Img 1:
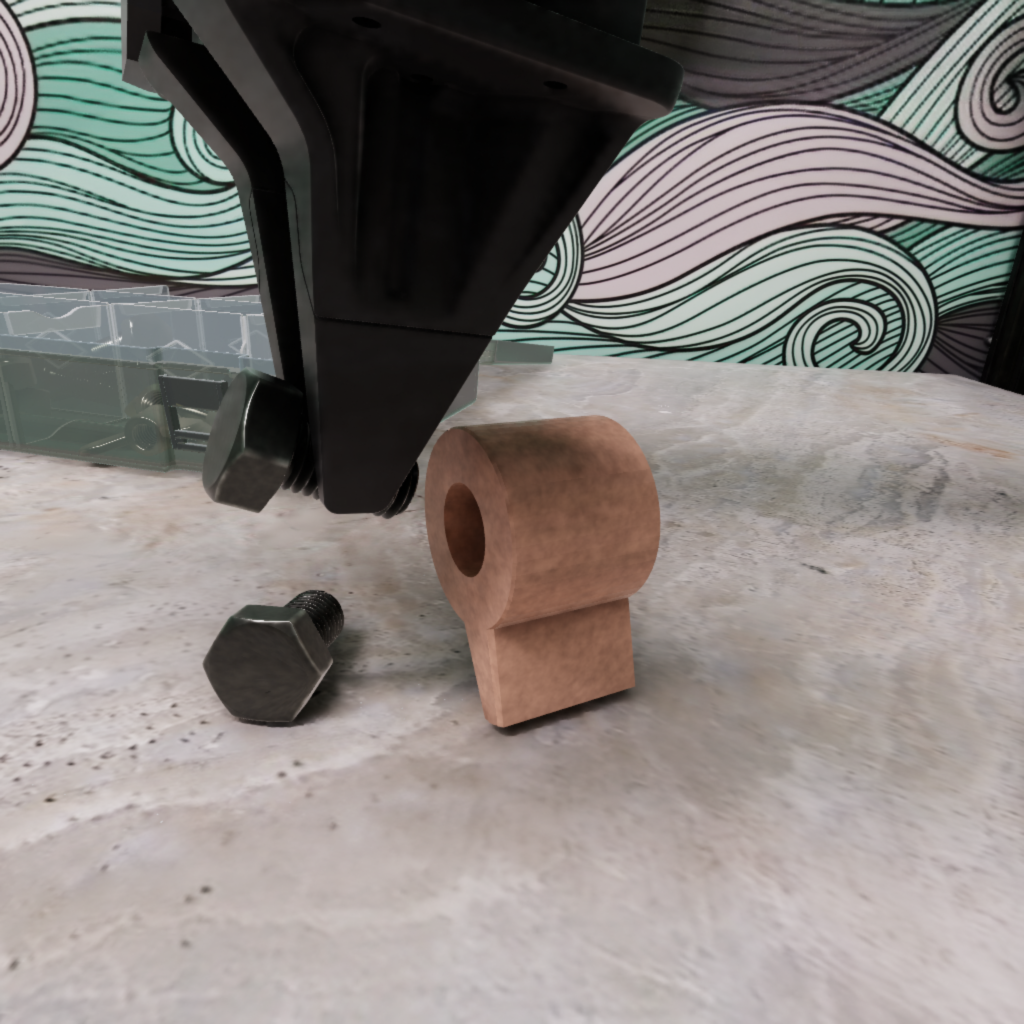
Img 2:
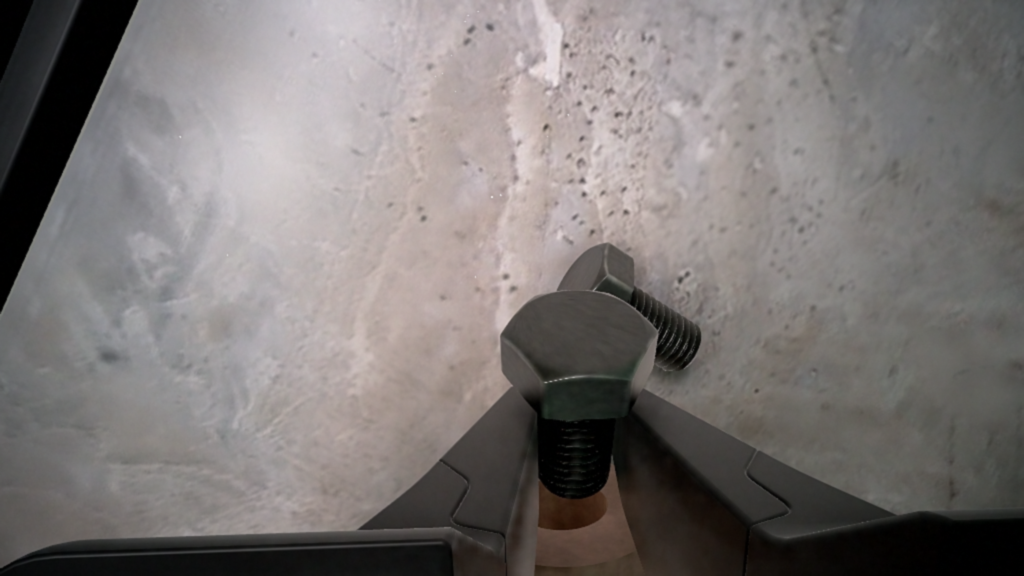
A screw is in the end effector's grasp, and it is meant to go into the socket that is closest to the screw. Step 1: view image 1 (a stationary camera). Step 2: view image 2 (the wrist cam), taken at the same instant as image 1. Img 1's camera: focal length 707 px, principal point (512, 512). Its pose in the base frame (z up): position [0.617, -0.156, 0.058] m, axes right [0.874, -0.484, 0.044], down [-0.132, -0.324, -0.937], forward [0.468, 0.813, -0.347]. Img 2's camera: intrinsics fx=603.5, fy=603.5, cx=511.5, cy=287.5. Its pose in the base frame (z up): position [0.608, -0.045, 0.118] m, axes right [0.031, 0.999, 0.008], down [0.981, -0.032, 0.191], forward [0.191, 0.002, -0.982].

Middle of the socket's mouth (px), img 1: (463, 530)
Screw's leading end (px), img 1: (402, 486)
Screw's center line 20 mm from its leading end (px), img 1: (303, 455)
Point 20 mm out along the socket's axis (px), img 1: (367, 545)
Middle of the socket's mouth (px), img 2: (559, 502)
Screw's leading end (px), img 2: (573, 471)
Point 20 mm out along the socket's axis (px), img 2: (558, 410)
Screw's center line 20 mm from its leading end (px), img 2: (577, 392)
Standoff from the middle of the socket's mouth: 12.2 mm
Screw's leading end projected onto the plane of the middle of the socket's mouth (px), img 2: (573, 531)
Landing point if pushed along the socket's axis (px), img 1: (460, 479)
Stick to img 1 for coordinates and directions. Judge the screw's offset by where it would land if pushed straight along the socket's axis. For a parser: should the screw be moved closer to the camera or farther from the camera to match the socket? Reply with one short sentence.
It should be moved farther from the camera.
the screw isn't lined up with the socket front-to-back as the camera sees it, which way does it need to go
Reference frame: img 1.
back, away from the camera
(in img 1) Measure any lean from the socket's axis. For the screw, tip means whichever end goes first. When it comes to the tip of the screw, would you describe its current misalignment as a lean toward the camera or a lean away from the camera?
Away
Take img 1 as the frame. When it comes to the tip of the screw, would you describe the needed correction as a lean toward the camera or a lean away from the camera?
Toward
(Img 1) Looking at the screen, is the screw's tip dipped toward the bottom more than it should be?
Yes
